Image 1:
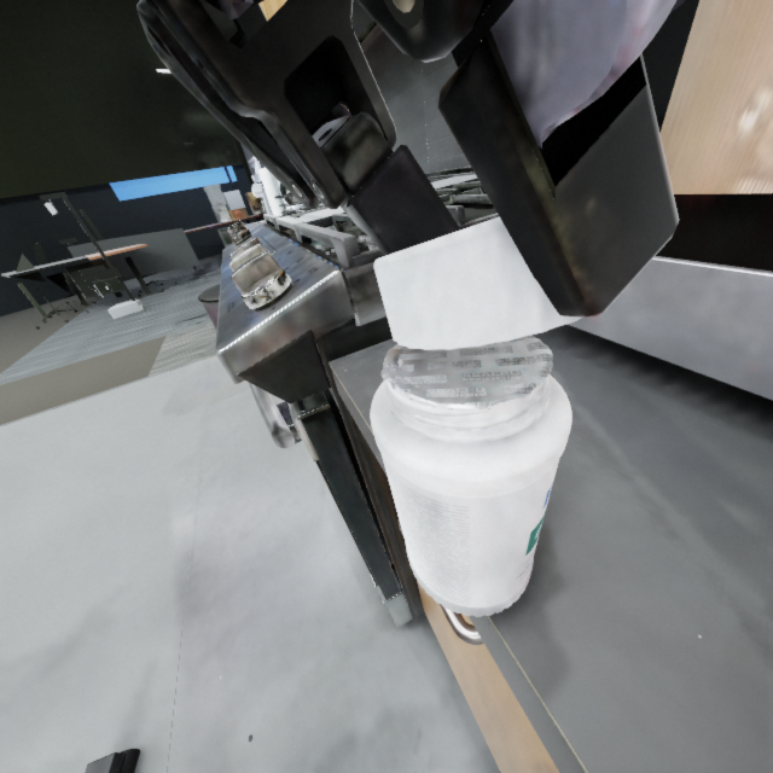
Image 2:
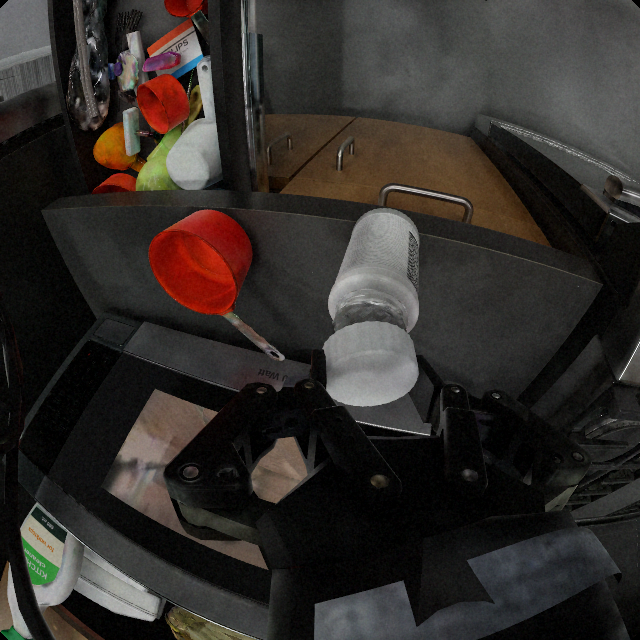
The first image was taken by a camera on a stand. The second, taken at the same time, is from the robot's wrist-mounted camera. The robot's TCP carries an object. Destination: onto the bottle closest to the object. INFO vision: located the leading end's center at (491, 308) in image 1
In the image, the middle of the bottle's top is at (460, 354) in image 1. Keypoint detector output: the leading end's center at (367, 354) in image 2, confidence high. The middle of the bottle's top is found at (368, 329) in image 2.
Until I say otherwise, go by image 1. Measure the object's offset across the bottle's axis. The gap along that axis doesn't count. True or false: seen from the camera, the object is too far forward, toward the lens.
False
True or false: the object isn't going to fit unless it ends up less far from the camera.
True
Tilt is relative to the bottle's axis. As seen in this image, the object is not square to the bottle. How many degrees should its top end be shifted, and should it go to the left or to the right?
11 degrees, to the right
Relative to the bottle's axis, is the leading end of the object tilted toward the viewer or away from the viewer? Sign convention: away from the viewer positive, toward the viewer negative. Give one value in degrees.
-10
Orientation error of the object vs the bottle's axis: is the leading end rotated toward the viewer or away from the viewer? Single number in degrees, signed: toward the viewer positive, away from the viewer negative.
10
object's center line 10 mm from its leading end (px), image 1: (485, 267)
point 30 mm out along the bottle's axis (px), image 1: (458, 219)
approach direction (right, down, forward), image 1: [0.16, 0.80, 0.58]
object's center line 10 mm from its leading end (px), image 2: (369, 368)
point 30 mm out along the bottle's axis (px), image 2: (359, 375)
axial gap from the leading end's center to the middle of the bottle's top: 8 mm
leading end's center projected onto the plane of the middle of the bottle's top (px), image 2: (369, 343)
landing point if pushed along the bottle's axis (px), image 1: (490, 337)
